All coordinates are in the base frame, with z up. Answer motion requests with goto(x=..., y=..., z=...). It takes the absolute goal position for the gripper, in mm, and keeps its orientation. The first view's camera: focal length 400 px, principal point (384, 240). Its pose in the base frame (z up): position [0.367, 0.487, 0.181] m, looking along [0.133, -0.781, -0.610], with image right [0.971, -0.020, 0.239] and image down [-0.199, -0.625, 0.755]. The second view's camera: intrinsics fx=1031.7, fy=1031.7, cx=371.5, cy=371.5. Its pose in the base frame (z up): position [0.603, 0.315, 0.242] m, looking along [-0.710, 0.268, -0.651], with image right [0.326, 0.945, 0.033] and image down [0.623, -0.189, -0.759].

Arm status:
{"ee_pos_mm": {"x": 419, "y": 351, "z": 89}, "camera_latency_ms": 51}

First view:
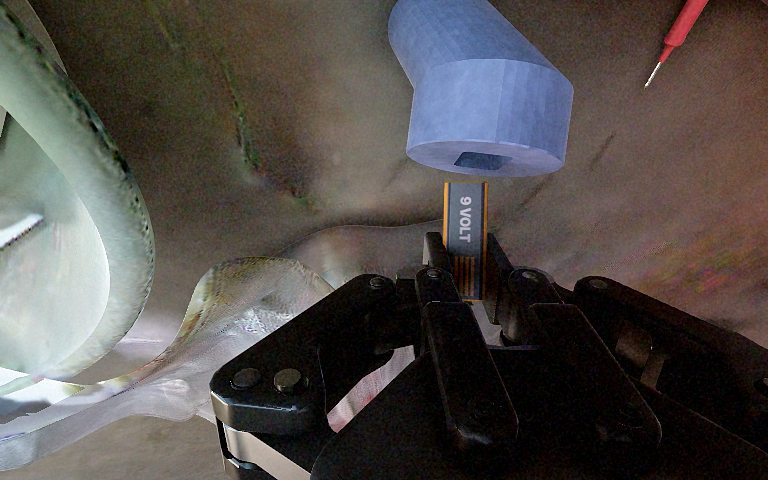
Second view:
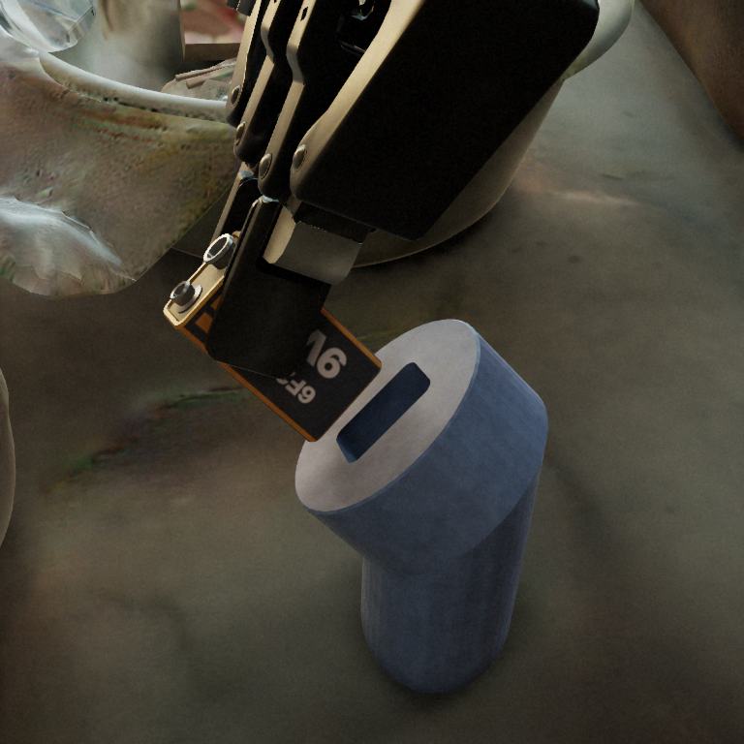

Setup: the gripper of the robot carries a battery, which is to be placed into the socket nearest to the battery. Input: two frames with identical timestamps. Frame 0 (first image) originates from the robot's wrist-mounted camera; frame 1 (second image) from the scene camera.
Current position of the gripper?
{"x": 419, "y": 351, "z": 89}
